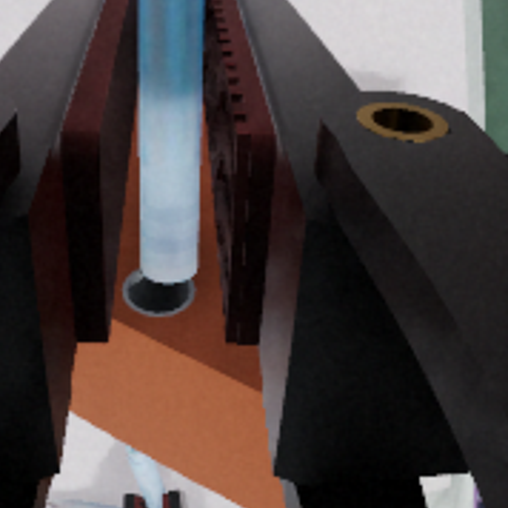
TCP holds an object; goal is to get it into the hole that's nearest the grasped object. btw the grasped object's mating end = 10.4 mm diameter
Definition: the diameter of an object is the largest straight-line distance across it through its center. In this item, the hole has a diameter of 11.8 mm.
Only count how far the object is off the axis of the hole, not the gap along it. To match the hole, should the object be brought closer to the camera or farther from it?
Closer
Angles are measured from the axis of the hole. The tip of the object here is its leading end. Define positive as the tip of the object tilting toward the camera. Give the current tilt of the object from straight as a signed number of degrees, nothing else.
12
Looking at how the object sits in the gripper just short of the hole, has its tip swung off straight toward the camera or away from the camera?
Its tip has swung 12° toward the camera.
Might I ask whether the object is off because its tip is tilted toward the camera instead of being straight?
Yes
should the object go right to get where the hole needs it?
no
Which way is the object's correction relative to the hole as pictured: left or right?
Left
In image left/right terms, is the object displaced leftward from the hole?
No
